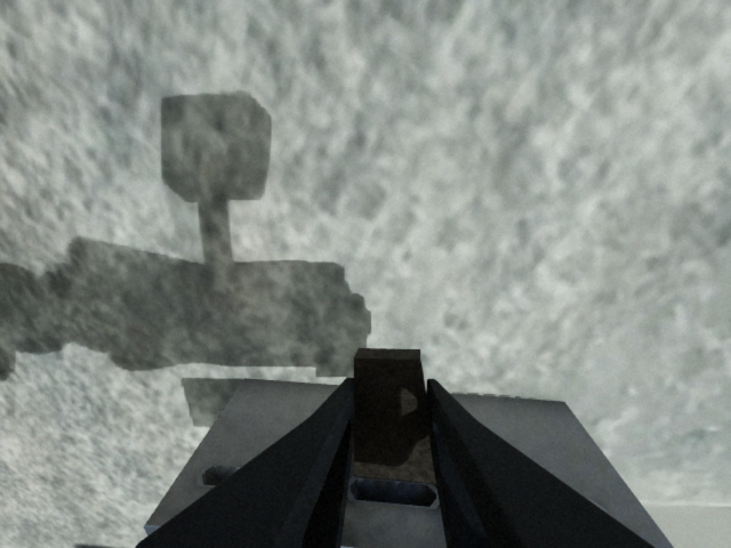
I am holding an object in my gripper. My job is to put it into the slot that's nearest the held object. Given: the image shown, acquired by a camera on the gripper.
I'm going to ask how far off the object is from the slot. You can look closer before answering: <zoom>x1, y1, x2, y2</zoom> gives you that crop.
<zoom>270, 268, 550, 548</zoom>
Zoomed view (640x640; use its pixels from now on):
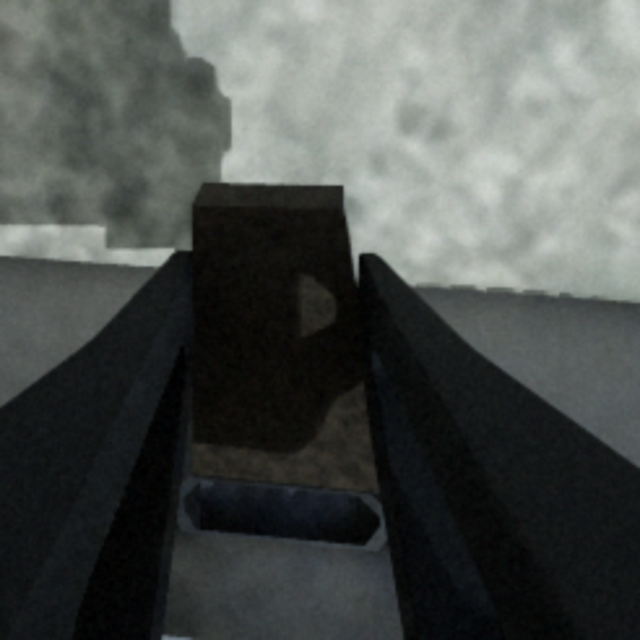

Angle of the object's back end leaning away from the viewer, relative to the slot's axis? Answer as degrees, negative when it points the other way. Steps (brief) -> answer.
If it were straight, the object would be seen about 33° from end-on
It's seen about 42° from end-on
Its back end leans 42 - 33 = 9° away from the viewer, so its leading end points toward the viewer
Final answer: 9

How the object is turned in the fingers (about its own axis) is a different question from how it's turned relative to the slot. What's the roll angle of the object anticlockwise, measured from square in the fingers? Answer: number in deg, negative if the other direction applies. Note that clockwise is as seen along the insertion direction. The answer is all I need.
-6

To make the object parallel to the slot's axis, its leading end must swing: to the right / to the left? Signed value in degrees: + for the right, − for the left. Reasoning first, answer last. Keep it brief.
Leading end at (285,481)
50 mm back along its center line: (273,229)
If it were straight, that would be at (304,263)
The difference has a component of 35.2 px to the left
At about 6.35 px/mm, that's 35.2 / 6.35 = 5.5 mm
Its back end leans asin(5.5 / 50) = 6° that way, so its leading end points to the right
Final answer: -6

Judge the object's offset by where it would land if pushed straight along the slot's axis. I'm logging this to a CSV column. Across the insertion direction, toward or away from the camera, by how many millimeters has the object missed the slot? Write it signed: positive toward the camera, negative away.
-0.7
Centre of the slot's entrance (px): (280,512)
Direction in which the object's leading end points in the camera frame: [0.06, 0.98, 0.20]
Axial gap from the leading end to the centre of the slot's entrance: 7.6 mm
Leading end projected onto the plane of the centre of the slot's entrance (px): (282,508)
